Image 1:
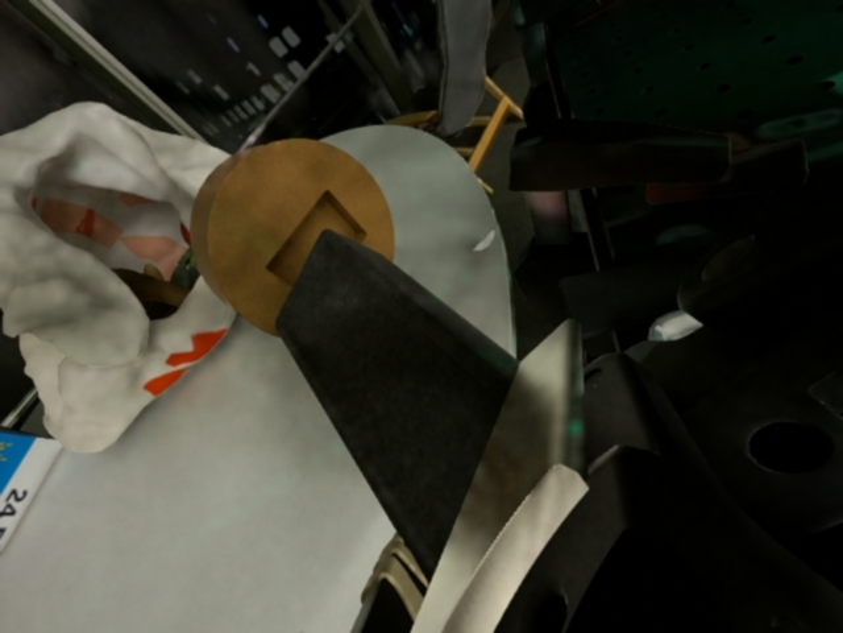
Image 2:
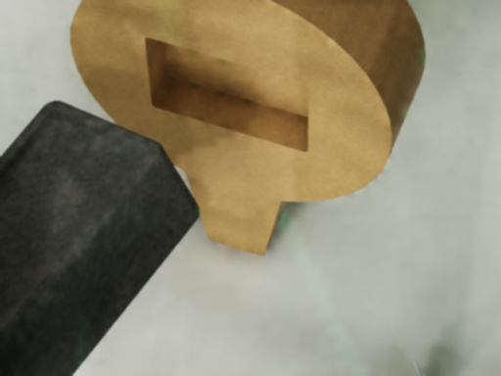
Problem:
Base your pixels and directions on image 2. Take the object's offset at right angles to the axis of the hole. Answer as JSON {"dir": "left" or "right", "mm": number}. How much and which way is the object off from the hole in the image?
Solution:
{"dir": "left", "mm": 18.8}
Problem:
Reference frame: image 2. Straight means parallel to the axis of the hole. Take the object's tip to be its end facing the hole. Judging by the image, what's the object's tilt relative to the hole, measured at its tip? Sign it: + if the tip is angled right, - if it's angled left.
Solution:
12.3°
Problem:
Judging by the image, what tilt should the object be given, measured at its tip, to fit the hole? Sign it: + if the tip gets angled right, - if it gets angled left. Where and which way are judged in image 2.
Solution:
-12.3°
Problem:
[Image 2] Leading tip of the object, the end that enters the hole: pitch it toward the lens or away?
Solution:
Away
